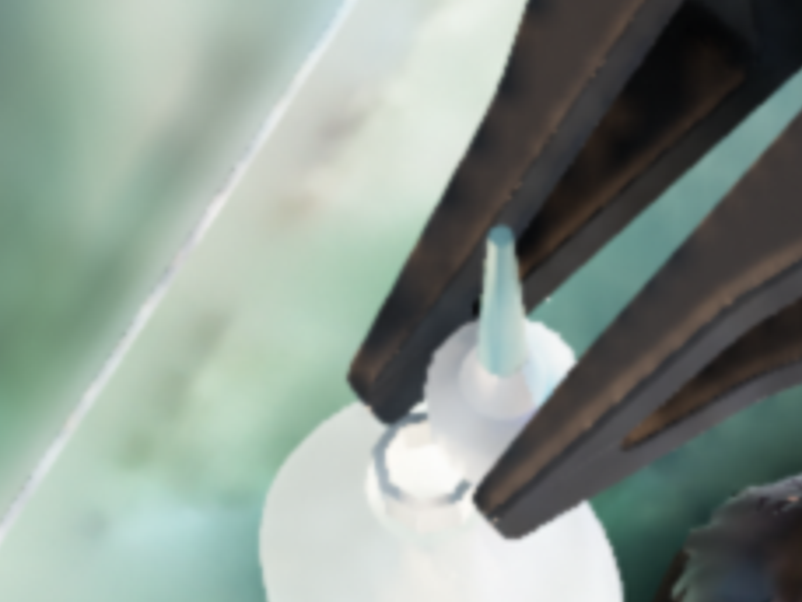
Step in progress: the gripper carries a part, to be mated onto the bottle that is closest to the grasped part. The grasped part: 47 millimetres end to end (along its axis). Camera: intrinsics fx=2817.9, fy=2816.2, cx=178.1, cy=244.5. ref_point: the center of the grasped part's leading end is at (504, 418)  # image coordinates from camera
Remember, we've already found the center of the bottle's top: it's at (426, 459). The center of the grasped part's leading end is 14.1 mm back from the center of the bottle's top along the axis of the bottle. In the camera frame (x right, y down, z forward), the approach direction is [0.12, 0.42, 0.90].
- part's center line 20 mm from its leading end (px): (502, 347)
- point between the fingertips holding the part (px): (424, 464)
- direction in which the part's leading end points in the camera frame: [0.11, 0.41, 0.90]
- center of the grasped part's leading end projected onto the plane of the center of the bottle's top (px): (505, 464)
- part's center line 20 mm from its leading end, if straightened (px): (501, 347)
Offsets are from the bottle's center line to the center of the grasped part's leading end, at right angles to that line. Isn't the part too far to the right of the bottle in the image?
Yes
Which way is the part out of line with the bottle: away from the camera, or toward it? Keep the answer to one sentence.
It is out of line toward the camera.
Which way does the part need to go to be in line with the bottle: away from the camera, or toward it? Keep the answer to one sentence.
It needs to go away from the camera.
